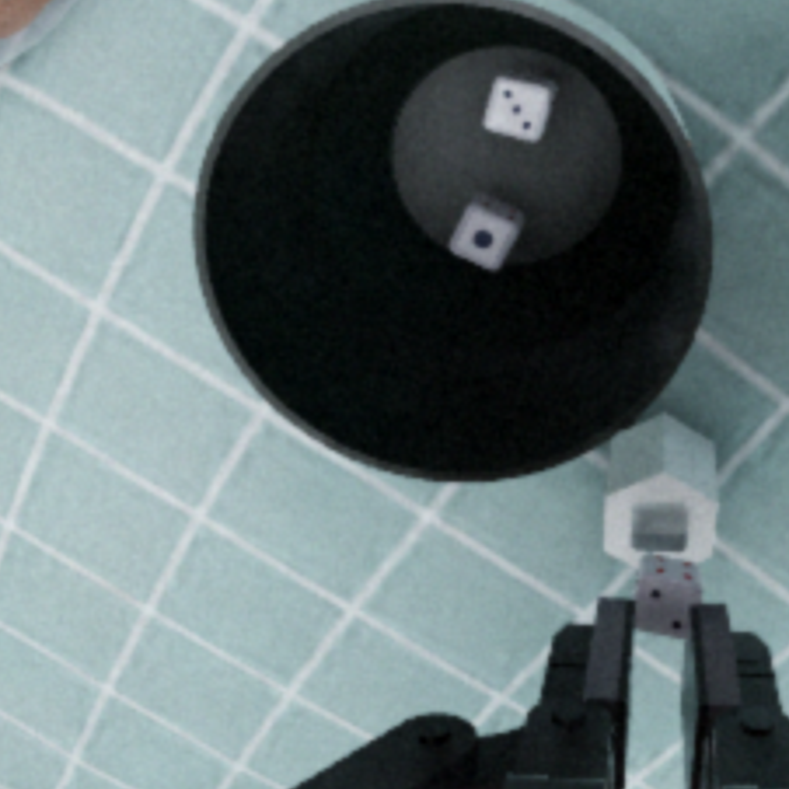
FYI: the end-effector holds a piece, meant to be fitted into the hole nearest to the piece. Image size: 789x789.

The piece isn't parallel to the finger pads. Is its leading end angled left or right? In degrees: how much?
0°

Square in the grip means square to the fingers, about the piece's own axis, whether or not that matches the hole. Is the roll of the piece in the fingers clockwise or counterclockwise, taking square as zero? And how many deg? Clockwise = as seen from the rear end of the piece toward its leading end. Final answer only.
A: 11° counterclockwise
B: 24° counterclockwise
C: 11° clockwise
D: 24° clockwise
C

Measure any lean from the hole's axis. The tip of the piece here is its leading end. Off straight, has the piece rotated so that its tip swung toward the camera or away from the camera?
Away from the camera

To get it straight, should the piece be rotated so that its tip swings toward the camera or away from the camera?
Toward the camera

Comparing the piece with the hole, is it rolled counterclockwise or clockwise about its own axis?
Clockwise

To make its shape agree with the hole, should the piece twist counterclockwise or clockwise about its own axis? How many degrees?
Counterclockwise, 10°

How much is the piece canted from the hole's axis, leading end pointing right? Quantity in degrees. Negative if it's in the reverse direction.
-1

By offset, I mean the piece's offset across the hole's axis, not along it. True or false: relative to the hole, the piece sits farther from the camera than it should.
False

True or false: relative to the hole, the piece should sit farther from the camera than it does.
True
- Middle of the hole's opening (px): (659, 527)
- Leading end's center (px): (665, 581)
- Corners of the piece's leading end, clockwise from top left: (642, 547), (703, 561), (688, 615), (628, 602)
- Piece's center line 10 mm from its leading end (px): (666, 606)
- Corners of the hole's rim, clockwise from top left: (631, 500), (691, 504), (686, 553), (629, 550)
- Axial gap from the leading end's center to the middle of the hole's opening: 28.6 mm
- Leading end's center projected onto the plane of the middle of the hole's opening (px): (666, 501)
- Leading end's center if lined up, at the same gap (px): (657, 609)
